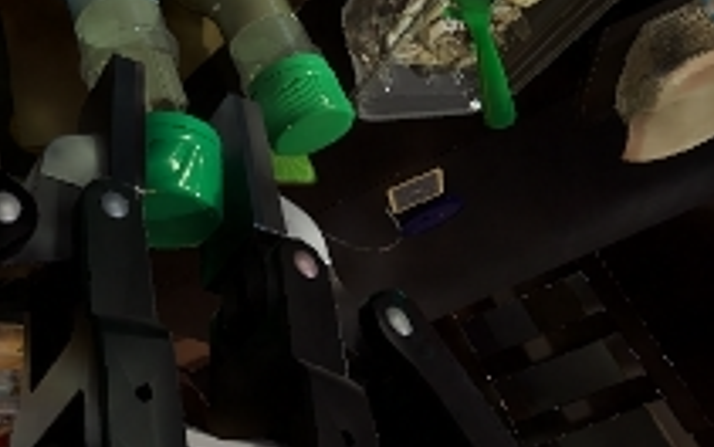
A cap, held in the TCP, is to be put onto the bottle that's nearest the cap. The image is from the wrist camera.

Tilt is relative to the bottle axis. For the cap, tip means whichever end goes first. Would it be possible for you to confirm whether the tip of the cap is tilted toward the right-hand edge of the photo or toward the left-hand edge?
It is tilted toward the right-hand edge.

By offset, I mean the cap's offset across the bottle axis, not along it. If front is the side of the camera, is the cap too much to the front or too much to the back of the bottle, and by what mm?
Too much to the front, 4.0 mm.

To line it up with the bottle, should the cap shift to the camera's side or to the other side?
the other side

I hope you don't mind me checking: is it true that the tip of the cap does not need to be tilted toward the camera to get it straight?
No

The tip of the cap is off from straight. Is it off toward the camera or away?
away

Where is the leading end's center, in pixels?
x=165, y=144

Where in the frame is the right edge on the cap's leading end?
x=220, y=141

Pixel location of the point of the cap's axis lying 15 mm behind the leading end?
x=161, y=206

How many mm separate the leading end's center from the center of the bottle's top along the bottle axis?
9.3 mm

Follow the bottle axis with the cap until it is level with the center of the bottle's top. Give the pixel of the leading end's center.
x=154, y=108

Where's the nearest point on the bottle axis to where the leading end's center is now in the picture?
x=158, y=154
